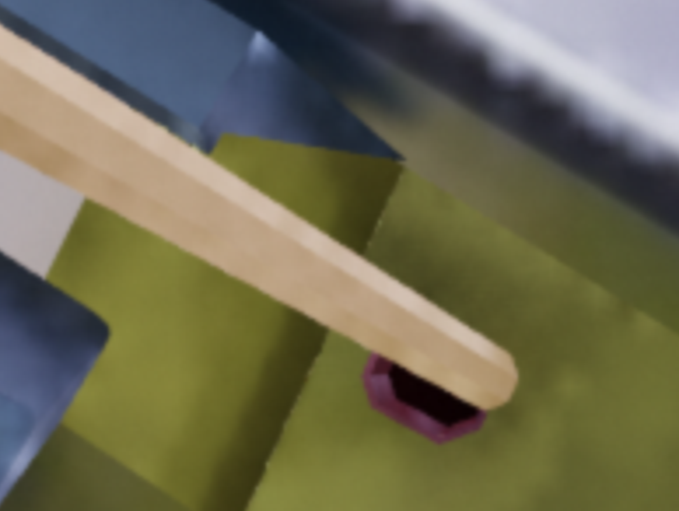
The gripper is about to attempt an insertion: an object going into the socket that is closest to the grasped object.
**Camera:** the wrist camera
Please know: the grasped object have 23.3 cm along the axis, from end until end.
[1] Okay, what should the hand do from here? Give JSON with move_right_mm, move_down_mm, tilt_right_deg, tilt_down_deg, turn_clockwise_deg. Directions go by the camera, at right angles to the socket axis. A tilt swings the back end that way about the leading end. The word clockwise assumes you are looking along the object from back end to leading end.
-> {"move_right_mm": -3.8, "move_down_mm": 0.2, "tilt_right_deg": 24, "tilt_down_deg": 15, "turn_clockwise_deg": 0}
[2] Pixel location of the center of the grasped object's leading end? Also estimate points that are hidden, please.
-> (482, 375)
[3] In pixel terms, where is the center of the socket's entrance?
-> (430, 378)
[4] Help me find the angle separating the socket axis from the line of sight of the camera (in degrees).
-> 3
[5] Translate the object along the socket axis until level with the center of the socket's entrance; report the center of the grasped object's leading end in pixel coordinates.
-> (483, 374)
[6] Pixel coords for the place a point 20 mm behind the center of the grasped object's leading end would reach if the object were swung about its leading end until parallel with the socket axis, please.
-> (475, 378)
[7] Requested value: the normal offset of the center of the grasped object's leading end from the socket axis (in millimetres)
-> 3.8
